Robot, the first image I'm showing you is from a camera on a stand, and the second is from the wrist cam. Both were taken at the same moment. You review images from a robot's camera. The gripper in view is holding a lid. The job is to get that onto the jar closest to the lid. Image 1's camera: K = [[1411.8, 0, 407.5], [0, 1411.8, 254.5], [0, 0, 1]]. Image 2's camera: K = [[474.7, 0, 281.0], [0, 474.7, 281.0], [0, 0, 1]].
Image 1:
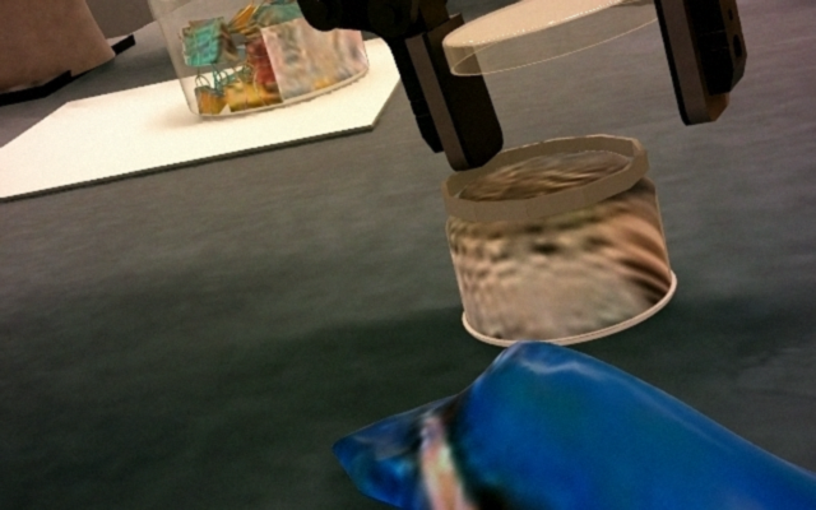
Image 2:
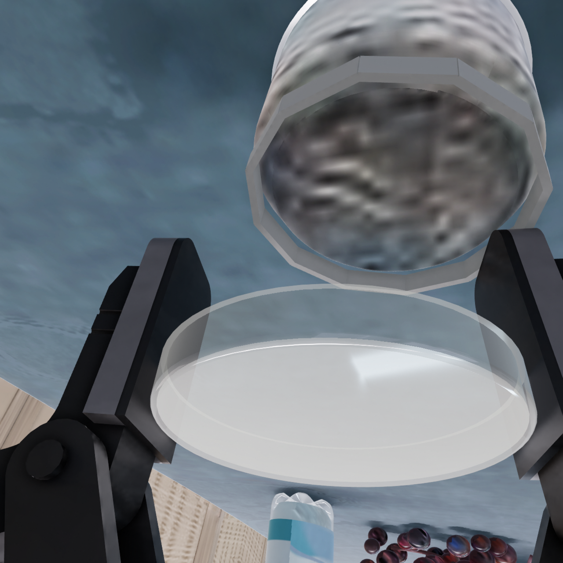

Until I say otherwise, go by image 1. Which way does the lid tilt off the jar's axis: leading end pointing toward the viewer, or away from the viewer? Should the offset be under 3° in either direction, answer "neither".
neither
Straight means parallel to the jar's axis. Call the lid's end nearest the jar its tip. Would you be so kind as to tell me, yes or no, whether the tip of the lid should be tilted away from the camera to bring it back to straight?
Yes
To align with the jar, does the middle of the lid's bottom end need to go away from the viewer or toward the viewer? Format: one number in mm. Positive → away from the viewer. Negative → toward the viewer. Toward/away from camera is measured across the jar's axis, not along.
-11
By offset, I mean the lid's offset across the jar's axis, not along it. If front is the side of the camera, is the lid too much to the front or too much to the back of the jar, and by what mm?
Too much to the back, 11 mm.
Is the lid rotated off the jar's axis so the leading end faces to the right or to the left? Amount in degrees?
Right, 5°
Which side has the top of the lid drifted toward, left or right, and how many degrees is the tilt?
Left, 5°
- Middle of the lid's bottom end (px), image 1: (563, 35)
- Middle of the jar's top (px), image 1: (541, 167)
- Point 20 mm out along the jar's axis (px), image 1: (525, 90)
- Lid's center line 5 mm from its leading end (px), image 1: (557, 16)
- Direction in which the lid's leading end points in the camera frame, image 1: [0.31, 0.92, 0.26]
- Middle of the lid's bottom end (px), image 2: (334, 389)
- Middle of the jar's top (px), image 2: (387, 208)
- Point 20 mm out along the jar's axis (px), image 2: (382, 298)
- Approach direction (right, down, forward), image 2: [0.17, -0.79, 0.59]
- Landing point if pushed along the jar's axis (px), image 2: (349, 258)
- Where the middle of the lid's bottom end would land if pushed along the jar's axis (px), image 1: (584, 147)
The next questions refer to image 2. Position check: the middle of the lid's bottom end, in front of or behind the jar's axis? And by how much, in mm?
Behind, 14 mm
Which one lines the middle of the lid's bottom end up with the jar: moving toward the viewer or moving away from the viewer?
Toward
